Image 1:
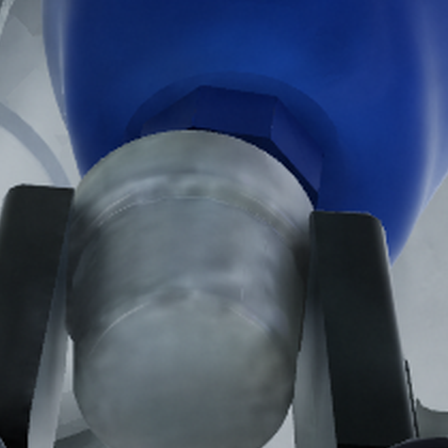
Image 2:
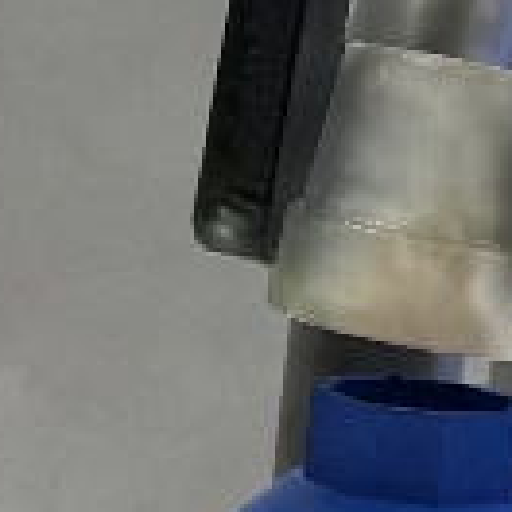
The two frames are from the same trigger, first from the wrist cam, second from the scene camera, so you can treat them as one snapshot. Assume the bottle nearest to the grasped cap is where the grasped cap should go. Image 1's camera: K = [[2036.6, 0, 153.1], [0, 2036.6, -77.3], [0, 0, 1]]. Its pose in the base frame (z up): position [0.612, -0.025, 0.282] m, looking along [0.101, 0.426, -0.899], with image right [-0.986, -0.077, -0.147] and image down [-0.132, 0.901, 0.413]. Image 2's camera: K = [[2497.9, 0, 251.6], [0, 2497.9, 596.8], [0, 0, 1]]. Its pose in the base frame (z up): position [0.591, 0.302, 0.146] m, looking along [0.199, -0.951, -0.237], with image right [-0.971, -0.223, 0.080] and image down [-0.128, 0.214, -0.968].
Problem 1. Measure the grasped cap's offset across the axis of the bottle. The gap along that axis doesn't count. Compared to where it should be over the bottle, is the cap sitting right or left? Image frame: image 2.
left

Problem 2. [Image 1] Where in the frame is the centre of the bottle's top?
(220,211)

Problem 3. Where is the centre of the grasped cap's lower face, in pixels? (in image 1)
(190,240)

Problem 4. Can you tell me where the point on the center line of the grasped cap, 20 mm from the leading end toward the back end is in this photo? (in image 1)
(185,365)

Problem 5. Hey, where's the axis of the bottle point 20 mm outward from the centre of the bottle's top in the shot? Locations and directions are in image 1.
(193,332)

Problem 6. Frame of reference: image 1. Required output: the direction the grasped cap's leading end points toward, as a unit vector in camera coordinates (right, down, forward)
[0.03, -0.41, 0.91]

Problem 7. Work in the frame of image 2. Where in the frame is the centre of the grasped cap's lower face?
(401,330)

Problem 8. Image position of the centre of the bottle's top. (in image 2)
(421,393)

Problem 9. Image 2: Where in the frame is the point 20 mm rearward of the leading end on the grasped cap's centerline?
(449,102)

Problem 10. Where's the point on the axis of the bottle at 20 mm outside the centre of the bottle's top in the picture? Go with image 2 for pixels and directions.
(444,164)

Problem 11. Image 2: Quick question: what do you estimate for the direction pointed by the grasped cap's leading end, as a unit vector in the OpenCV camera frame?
[-0.19, 0.95, 0.24]

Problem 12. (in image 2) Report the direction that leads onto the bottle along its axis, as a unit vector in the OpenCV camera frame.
[-0.08, 0.97, 0.24]

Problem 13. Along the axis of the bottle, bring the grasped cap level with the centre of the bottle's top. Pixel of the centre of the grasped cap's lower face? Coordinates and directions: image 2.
(396,390)

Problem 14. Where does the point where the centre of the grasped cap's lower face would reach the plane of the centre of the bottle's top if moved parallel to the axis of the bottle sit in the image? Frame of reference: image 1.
(197,210)

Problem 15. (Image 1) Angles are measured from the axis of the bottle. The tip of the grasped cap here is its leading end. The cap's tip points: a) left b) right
a

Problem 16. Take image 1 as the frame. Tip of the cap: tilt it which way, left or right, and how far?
6.2° to the right
